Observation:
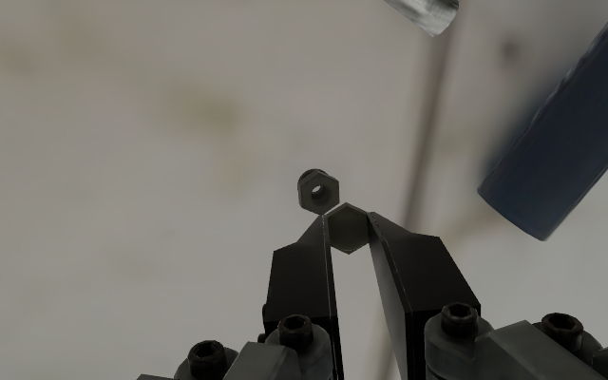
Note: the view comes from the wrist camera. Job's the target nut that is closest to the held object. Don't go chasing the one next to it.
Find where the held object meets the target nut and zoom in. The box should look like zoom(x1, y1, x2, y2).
zoom(260, 130, 400, 270)
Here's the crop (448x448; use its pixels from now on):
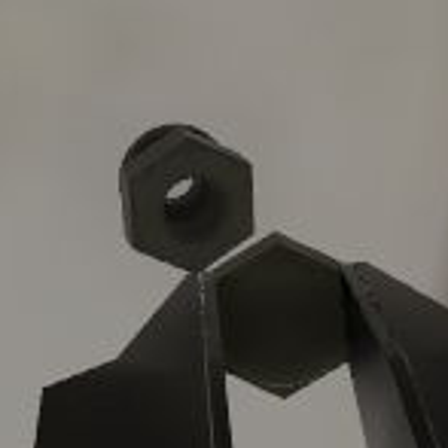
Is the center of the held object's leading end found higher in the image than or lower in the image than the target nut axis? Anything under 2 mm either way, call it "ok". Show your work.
Leading end at (277, 305), target nut at (194, 208)
Gap along the axis ≈ 30.5 mm
Pushed straight on, it lands at (194, 210)
Its miss has a component of 2.0 px down in the image
Scale that way ≈ 8.71 px/mm
Offset = 2.0 / 8.71 = 0.2 mm
Answer: ok
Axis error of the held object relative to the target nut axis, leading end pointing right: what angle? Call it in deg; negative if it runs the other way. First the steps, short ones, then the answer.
Leading end at (277, 305)
10 mm back along its center line: (287, 349)
If it were straight, that would be at (312, 346)
The difference has a component of 24.7 px left
At about 11.3 px/mm, that's 24.7 / 11.3 = 2.2 mm
Its rear end leans asin(2.2 / 10) = 13° that way, so its leading end points right
Answer: 13
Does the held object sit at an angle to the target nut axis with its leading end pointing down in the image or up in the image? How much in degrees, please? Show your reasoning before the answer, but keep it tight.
Leading end at (277, 305)
10 mm back along its center line: (287, 349)
If it were straight, that would be at (312, 346)
The difference has a component of 1.9 px down in the image
At about 10.99 px/mm, that's 1.9 / 10.99 = 0.2 mm
Its rear end leans asin(0.2 / 10) = 1° that way, so its leading end points up in the image
Answer: 1° up
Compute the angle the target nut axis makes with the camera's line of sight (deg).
22
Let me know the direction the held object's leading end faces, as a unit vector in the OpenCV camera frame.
[0.00, -0.30, 0.96]
